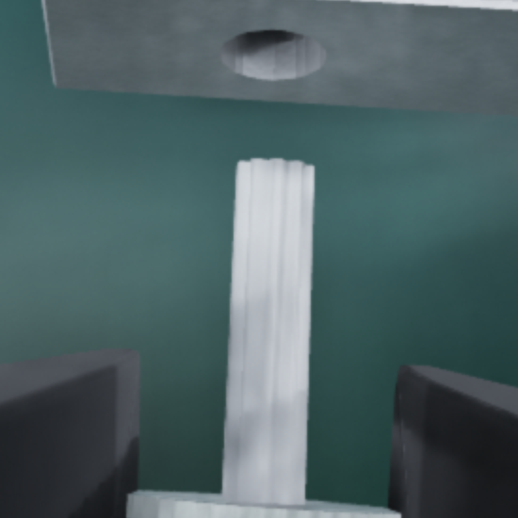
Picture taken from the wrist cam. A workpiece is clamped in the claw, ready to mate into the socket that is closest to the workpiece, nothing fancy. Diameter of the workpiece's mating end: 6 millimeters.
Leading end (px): x=275, y=166
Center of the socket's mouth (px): x=272, y=55
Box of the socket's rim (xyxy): [219, 29, 326, 79]
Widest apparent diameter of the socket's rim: 107 px
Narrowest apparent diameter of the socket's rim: 50 px
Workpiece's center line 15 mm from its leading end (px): x=267, y=366
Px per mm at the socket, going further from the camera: 6.2
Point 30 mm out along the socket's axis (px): x=262, y=457
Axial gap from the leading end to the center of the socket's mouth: 7.2 mm
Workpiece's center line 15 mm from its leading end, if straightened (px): x=270, y=359
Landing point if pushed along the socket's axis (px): x=277, y=82
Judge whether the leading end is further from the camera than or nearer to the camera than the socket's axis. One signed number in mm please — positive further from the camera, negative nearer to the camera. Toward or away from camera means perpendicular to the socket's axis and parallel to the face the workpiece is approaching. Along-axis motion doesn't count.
4.5
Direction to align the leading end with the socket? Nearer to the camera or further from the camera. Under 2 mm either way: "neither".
Nearer
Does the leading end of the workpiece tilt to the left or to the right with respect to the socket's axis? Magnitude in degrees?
1° right
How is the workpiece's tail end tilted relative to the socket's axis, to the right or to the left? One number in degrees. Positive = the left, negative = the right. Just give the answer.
1
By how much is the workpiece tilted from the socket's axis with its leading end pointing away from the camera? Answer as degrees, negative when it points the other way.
-12
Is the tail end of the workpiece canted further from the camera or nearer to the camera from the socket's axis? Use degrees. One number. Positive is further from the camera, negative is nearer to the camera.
12
